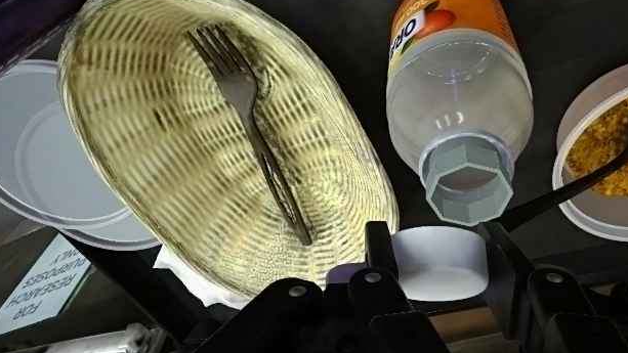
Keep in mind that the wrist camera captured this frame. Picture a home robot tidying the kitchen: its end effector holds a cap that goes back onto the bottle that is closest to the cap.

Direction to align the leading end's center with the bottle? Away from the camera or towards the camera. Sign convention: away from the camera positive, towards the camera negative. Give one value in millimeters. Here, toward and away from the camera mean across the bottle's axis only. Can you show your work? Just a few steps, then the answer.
Leading end at (433, 246), bottle at (469, 196)
Gap along the axis ≈ 12.9 mm
Pushed straight on, it lands at (432, 219)
Its miss has a component of 19.7 px away from the camera
Scale that way ≈ 2.14 px/mm
Offset = 19.7 / 2.14 = 9.2 mm
Answer: -9.2

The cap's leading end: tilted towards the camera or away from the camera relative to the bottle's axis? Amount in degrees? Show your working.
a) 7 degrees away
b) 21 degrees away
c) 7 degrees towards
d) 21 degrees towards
If it were straight, the cap would be seen about 47° from end-on
It's seen about 68° from end-on
Its rear end leans 68 - 47 = 21° away from the camera, so its leading end points towards the camera
Answer: d
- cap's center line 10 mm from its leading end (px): (434, 275)
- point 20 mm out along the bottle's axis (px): (476, 239)
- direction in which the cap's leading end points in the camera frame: [0.05, -0.87, 0.50]
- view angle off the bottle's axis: 41 degrees
